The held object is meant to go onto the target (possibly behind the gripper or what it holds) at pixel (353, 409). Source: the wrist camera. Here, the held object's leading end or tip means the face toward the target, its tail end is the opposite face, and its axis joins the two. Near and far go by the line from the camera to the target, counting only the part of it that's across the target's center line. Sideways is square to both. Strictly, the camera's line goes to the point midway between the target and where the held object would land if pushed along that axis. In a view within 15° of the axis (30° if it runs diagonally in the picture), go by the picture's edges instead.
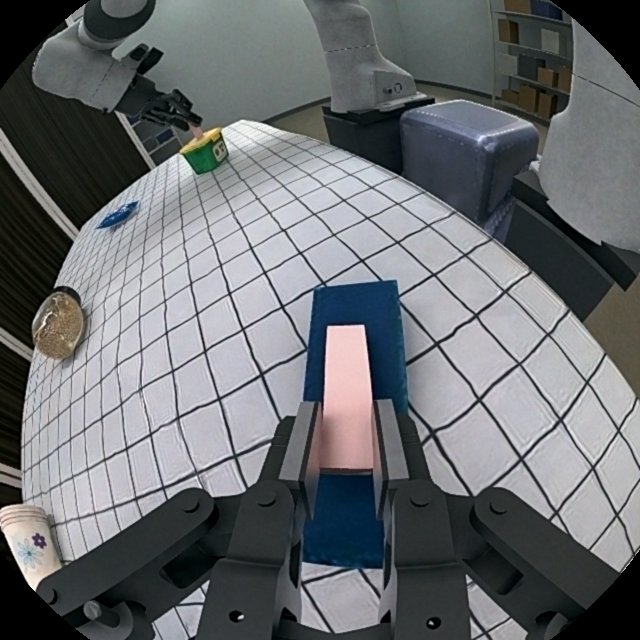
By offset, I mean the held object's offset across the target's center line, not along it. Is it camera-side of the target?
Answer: No.

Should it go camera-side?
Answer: Yes.

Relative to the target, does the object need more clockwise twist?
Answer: Yes.

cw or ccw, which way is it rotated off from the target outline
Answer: ccw

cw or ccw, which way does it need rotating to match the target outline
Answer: cw

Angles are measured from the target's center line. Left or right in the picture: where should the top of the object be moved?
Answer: Left

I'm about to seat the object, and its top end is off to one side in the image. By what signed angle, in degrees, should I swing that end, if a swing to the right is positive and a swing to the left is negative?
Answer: -12.1°

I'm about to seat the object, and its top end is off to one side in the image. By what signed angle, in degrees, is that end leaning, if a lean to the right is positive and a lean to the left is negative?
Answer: 12.1°

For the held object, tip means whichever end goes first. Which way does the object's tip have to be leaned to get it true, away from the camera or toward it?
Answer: Away

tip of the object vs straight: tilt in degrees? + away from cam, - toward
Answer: -9.5°

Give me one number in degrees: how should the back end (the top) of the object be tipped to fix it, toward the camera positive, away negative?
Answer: +9.5°
